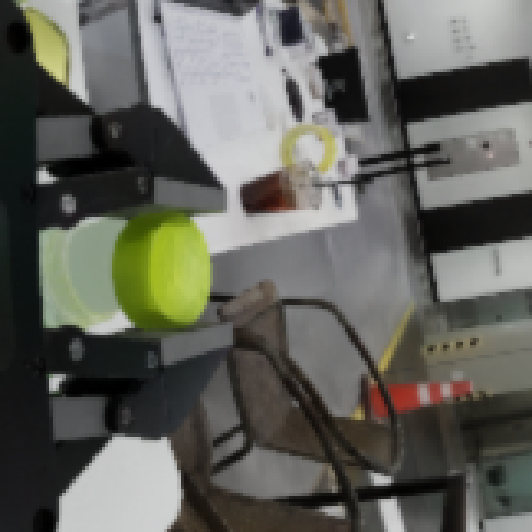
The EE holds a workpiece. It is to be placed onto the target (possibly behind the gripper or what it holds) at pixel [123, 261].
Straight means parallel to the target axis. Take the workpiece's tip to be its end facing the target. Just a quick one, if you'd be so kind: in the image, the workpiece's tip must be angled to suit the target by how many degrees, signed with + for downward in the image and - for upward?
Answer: +6.7°
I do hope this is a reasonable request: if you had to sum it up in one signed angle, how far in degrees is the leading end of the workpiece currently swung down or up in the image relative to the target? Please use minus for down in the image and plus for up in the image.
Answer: +6.7°
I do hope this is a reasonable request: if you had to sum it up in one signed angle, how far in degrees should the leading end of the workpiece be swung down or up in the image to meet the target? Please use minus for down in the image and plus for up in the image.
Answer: -6.7°
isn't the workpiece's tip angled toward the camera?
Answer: no
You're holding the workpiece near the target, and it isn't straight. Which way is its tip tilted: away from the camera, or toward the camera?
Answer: away
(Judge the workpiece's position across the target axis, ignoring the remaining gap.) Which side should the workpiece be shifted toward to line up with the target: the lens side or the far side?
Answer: the far side
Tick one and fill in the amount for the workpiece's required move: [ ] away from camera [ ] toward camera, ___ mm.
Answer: Away from camera, 5.5 mm
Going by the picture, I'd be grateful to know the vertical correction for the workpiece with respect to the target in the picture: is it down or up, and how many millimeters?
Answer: Up, 4.7 mm
